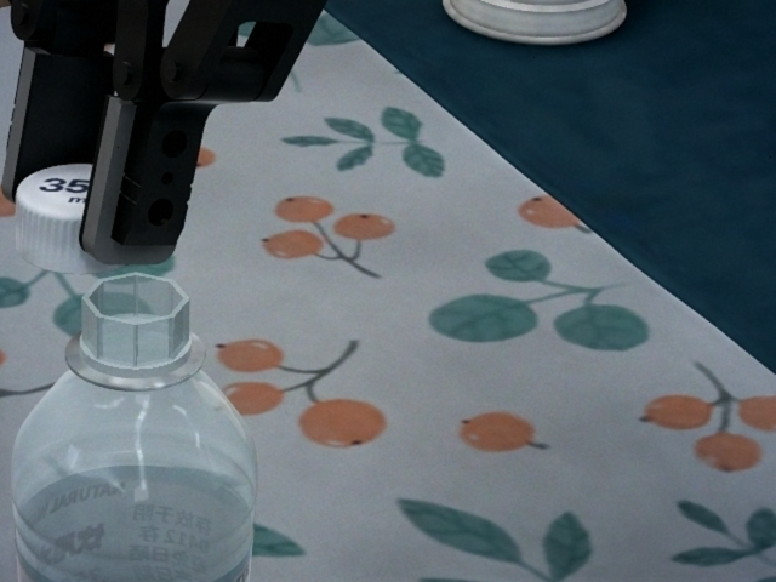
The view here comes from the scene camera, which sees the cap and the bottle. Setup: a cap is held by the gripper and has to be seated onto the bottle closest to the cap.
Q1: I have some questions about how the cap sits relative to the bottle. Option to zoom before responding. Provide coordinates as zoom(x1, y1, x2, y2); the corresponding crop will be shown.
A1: zoom(0, 40, 330, 370)
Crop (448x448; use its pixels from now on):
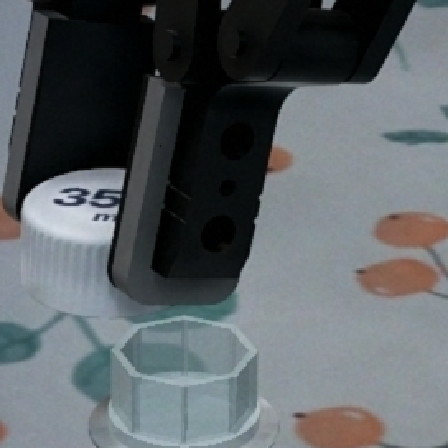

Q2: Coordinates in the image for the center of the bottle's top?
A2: (184, 350)

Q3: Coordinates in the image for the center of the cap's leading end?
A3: (109, 279)

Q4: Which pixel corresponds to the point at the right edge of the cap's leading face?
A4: (197, 280)

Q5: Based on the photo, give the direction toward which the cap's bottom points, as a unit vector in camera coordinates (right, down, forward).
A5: [-0.04, 0.89, 0.45]

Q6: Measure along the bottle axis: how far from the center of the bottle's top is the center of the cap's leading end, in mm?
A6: 8.2 mm

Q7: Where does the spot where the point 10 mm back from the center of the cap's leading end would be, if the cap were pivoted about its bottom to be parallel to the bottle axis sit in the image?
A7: (109, 227)

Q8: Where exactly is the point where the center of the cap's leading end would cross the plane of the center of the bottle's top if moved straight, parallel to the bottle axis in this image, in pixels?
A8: (110, 322)

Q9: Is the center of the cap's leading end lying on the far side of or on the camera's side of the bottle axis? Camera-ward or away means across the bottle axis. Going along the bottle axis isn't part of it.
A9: Far side

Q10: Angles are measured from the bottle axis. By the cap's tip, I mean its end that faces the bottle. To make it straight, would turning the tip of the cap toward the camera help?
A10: No

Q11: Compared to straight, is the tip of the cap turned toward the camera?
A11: Yes
